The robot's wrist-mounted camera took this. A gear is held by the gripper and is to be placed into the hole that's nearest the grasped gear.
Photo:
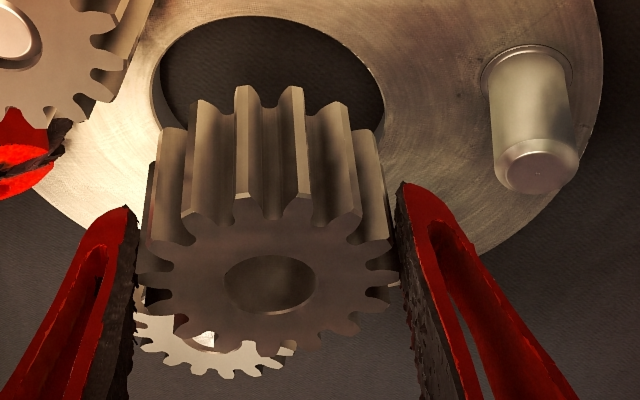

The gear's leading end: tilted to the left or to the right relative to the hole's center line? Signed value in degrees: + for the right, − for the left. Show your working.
Leading end at (267, 175)
20 mm back along its center line: (269, 259)
If it were straight, that would be at (250, 263)
The difference has a component of 17.9 px to the right
At about 6.03 px/mm, that's 17.9 / 6.03 = 3.0 mm
Its tail end leans asin(3.0 / 20) = 9° that way, so its leading end points to the left
Answer: -9

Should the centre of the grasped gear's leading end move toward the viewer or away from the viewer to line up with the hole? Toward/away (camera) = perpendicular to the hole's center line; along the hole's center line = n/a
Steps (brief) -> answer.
Leading end at (267, 175), hole at (267, 115)
Gap along the axis ≈ 26.2 mm
Pushed straight in, it lands at (285, 82)
Its miss has a component of 35.8 px toward the viewer
Scale that way ≈ 3.51 px/mm
Offset = 35.8 / 3.51 = 10.2 mm
Answer: away

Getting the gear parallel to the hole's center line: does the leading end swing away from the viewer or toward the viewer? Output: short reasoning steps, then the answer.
If it were straight, the gear would be seen about 48° from end-on
It's seen about 44° from end-on
Its tail end leans 48 - 44 = 4° toward the viewer, so its leading end points away from the viewer
Answer: toward
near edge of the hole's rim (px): (286, 20)
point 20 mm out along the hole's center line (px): (253, 183)
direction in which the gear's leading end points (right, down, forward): [-0.07, -0.72, 0.69]
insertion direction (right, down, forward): [0.10, -0.75, 0.65]
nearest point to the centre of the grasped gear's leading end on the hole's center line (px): (248, 207)
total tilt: 10°
